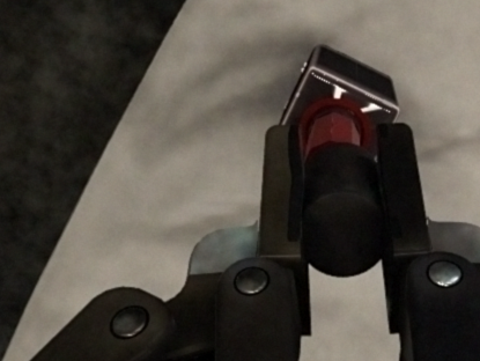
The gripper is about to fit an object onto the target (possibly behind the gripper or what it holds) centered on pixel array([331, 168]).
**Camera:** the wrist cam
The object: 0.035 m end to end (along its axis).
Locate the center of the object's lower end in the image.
(341, 178)

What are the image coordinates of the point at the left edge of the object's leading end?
(303, 177)

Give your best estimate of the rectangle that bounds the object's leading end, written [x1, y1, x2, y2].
[303, 141, 380, 215]

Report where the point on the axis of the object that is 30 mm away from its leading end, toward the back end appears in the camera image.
(343, 225)

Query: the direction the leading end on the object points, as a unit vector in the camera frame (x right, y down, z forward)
[-0.05, -0.27, 0.96]

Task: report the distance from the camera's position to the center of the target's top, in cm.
18.2 cm

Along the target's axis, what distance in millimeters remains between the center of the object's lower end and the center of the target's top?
2 mm

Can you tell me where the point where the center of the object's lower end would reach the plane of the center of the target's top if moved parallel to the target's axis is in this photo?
(341, 176)

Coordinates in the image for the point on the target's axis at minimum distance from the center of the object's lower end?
(331, 170)

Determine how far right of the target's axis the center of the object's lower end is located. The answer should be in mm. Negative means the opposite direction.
2

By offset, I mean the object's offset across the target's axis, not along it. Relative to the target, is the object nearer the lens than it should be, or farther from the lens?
Farther

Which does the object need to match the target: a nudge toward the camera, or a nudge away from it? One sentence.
It needs a nudge toward the camera.
